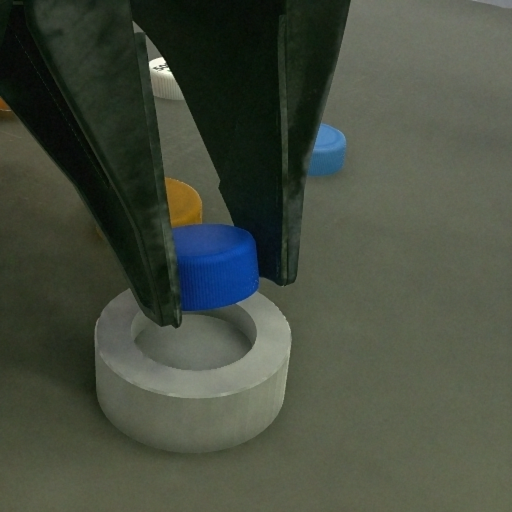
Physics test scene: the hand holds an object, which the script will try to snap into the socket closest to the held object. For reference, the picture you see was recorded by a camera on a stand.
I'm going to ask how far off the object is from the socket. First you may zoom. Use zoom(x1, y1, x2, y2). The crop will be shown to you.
zoom(60, 180, 330, 450)
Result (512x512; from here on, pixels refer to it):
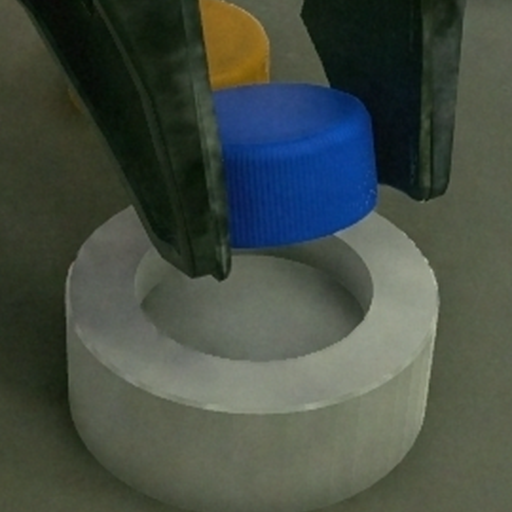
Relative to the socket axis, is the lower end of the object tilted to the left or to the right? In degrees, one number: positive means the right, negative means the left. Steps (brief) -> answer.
Lower end at (267, 203)
10 mm back along its center line: (260, 136)
If it were straight, that would be at (270, 143)
The difference has a component of 10.0 px to the left
At about 7.33 px/mm, that's 10.0 / 7.33 = 1.4 mm
Its rear end leans asin(1.4 / 10) = 8° that way, so its lower end points to the right
So: 8
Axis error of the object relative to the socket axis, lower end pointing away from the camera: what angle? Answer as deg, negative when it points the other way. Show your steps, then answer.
If it were straight, the object would be seen about 55° from end-on
It's seen about 69° from end-on
Its rear end leans 69 - 55 = 14° further from the camera, so its lower end points nearer to the camera
So: -14
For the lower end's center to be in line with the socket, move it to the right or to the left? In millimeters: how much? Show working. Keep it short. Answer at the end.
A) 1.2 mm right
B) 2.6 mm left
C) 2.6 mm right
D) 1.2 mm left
Lower end at (267, 203), socket at (254, 282)
Gap along the axis ≈ 15.8 mm
Pushed straight in, it lands at (262, 292)
Its miss has a component of 8.0 px to the right
Scale that way ≈ 6.88 px/mm
Offset = 8.0 / 6.88 = 1.2 mm
So: D
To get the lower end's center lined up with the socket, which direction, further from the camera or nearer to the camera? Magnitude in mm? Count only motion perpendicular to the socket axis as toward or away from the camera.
Further, 2.3 mm
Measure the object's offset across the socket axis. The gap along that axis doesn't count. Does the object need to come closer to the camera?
No.
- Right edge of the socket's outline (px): (373, 288)
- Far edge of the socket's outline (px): (258, 213)
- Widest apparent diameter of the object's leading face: 224 px
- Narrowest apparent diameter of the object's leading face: 81 px
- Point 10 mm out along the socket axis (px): (257, 227)
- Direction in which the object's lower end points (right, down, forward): [0.06, 0.94, 0.33]
